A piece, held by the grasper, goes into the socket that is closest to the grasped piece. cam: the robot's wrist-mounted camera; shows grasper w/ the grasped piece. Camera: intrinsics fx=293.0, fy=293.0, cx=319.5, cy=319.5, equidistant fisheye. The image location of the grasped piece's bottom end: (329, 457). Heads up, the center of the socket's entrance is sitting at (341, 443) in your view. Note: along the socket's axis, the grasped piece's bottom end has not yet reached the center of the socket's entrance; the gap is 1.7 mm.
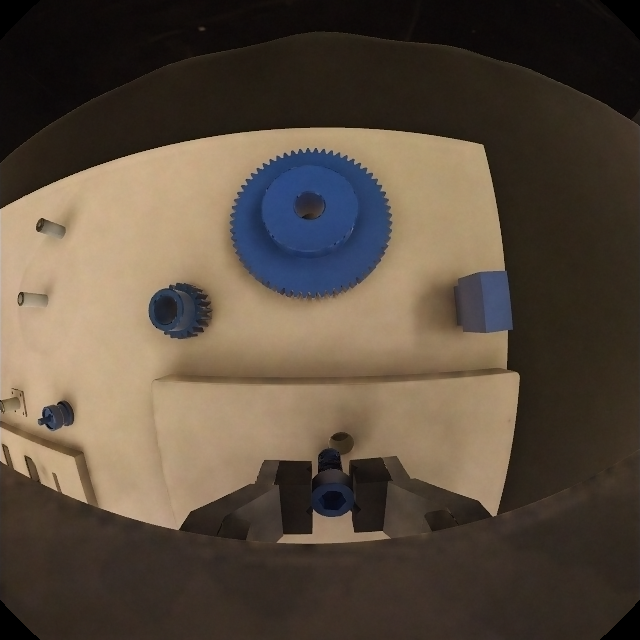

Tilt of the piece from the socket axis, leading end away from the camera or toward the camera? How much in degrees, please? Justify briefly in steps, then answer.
If it were straight, the piece would be seen about 26° from end-on
It's seen about 27° from end-on
Its tail end leans 27 - 26 = 1° away from the camera, so its leading end points toward the camera
Answer: toward, 1°
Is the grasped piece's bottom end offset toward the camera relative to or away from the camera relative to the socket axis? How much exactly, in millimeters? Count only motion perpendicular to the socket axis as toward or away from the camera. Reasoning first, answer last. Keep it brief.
Leading end at (329, 457), socket at (341, 443)
Gap along the axis ≈ 1.7 mm
Pushed straight in, it lands at (329, 455)
Its miss has a component of 10.1 px away from the camera
Scale that way ≈ 2.39 px/mm
Offset = 10.1 / 2.39 = 4.2 mm
Answer: away, 4.2 mm
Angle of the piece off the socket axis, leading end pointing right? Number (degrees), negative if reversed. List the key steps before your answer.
Leading end at (329, 457)
20 mm back along its center line: (330, 485)
If it were straight, that would be at (331, 485)
The difference has a component of 0.2 px left
At about 3.32 px/mm, that's 0.2 / 3.32 = 0.1 mm
Its tail end leans asin(0.1 / 20) = 0° that way
Answer: 0
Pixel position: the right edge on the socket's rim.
(353, 442)
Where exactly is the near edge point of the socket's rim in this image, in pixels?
(339, 432)
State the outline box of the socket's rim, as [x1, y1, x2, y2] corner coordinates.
[328, 432, 353, 454]
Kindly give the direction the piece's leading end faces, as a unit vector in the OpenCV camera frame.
[0.00, 0.00, 1.00]
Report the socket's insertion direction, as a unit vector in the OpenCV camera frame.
[0.00, 0.01, 1.00]
